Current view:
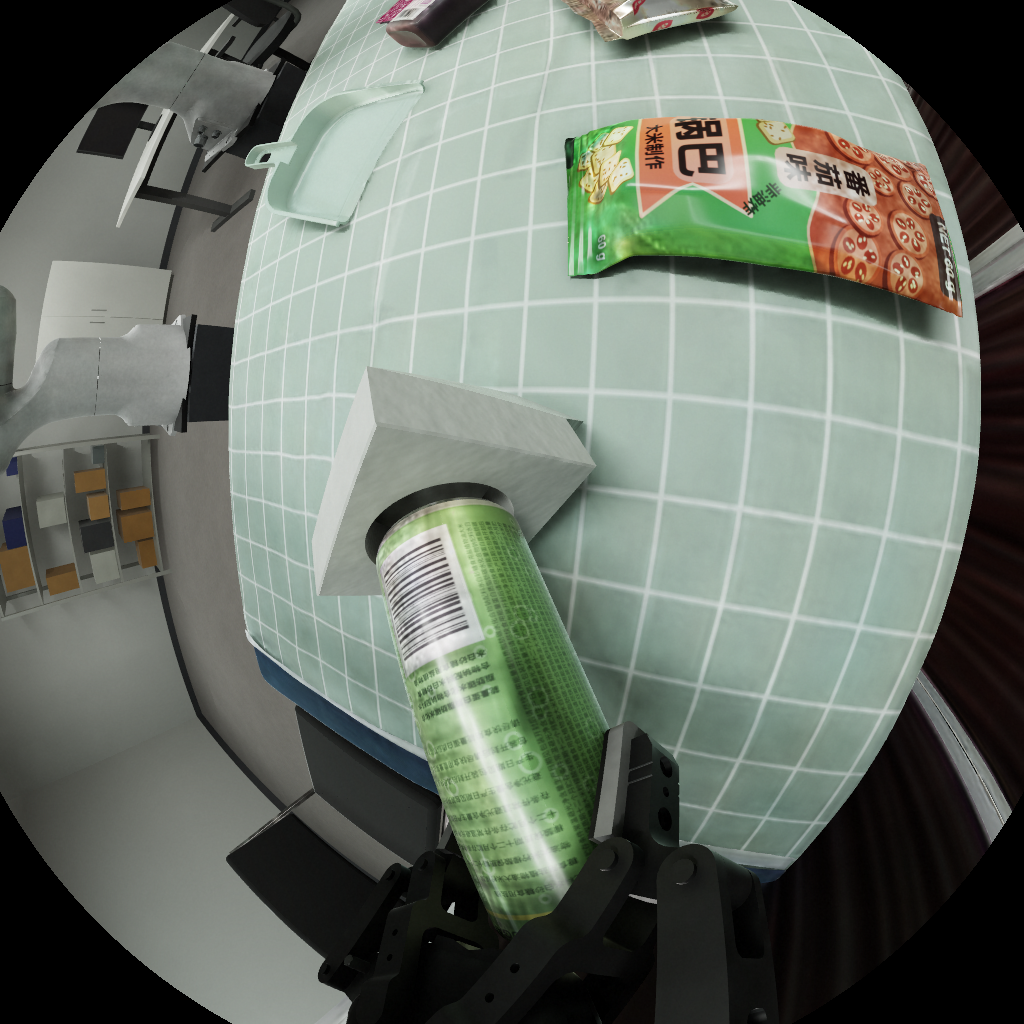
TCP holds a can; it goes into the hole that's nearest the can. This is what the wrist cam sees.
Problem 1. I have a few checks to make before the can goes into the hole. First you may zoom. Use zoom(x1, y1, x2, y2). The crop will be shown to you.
zoom(260, 340, 800, 880)
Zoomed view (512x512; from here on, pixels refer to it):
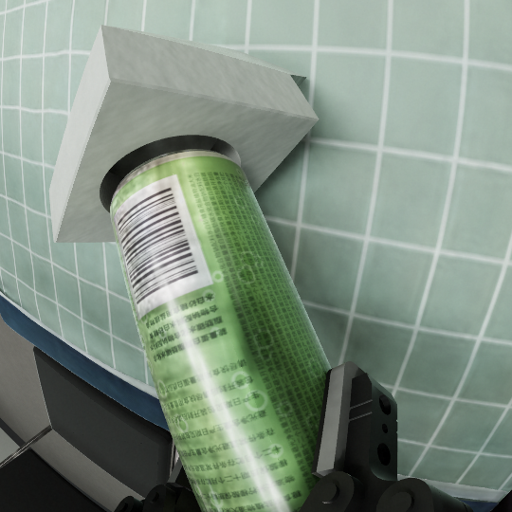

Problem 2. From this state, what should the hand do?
Move the can 1.0 mm to the left and 2.7 mm nearer to the camera. Then guide it straight in.
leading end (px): (175,189)
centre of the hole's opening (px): (172,185)
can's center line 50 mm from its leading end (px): (214,304)
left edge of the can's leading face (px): (114,208)
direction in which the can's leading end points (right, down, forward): [-0.34, -0.78, 0.53]
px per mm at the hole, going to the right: 2.5

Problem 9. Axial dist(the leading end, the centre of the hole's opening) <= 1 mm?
yes
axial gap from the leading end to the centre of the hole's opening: 0.8 mm
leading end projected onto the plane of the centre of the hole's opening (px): (175,187)
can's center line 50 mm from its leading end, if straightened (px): (213,304)
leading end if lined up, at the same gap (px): (172,186)
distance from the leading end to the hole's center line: 2.9 mm
